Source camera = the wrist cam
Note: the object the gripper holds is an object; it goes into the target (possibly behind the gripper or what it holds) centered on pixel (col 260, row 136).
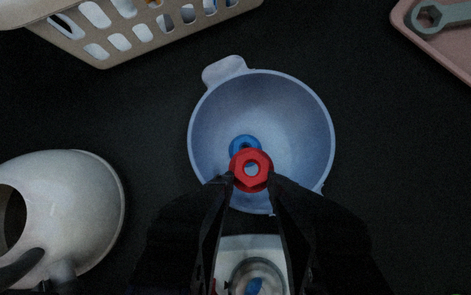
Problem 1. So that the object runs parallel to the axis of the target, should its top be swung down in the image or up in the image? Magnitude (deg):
down, 0.9°

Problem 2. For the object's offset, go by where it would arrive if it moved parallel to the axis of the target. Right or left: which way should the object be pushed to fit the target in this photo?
It should be pushed to the right.

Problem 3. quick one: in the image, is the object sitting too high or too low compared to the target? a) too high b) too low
b
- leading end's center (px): [251, 169]
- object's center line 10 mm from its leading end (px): [251, 168]
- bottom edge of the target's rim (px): [261, 209]
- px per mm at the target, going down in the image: 1.2
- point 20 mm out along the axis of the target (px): [262, 129]
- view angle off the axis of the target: 15.0°
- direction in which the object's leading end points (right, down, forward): [0.05, 0.21, 0.98]

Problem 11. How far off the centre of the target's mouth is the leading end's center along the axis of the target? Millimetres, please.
Can't tell exactly from nearly end-on: about 0 to 11 mm. A side view would settle it.
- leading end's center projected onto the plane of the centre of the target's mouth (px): [251, 169]
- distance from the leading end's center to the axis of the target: 28.0 mm
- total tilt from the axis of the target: 1.1°
